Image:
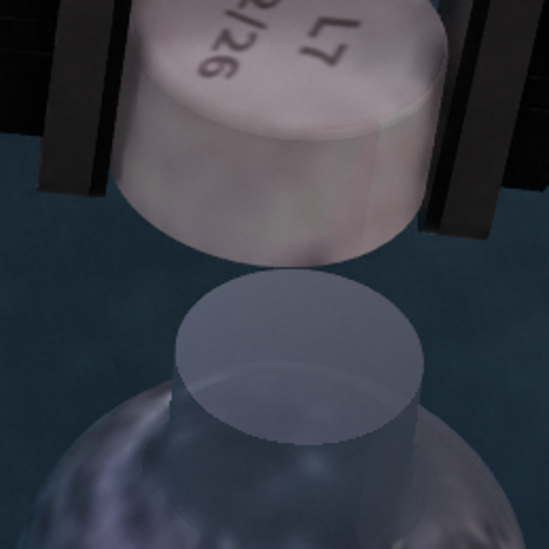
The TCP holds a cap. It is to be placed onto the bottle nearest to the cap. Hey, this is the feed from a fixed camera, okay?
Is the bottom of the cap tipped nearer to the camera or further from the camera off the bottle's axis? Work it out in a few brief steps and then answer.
If it were straight, the cap would be seen about 48° from end-on
It's seen about 50° from end-on
Its upper end leans 50 - 48 = 2° further from the camera, so its bottom points nearer to the camera
Answer: nearer
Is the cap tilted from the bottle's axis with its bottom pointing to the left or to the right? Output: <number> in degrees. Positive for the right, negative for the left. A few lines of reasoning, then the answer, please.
Bottom at x=266, y=161
10 mm back along its center line: x=279, y=84
If it were straight, that would be at x=273, y=86
The difference has a component of 5.4 px to the right
At about 10.2 px/mm, that's 5.4 / 10.2 = 0.5 mm
Its upper end leans asin(0.5 / 10) = 3° that way, so its bottom points to the left
Answer: -3
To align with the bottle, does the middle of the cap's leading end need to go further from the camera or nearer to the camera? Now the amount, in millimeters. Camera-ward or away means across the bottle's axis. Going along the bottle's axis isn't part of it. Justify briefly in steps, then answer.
Bottom at x=266, y=161, bottle at x=299, y=354
Gap along the axis ≈ 31.4 mm
Pushed straight on, it lands at x=246, y=384
Its miss has a component of 34.2 px nearer to the camera
Scale that way ≈ 6.76 px/mm
Offset = 34.2 / 6.76 = 5.1 mm
Answer: further, 5.1 mm
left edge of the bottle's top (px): x=173, y=343
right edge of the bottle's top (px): x=424, y=366
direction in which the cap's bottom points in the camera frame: [-0.17, 0.75, 0.64]
